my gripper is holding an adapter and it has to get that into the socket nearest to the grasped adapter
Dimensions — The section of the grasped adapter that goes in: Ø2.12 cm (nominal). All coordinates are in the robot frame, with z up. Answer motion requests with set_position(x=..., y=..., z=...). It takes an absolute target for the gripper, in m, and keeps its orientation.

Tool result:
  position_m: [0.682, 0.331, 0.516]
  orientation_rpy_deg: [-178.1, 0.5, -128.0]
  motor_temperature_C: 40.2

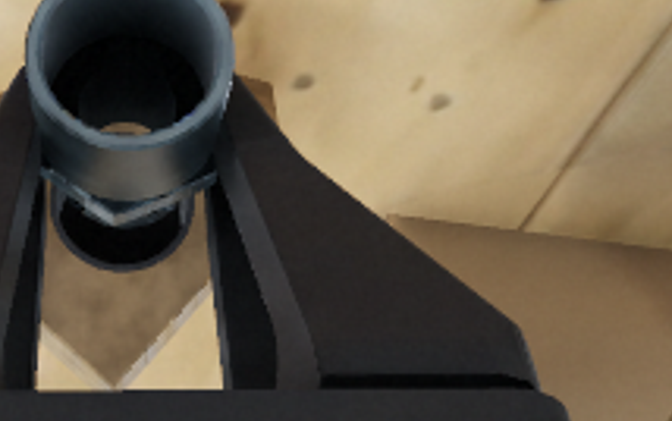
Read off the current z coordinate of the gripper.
0.516
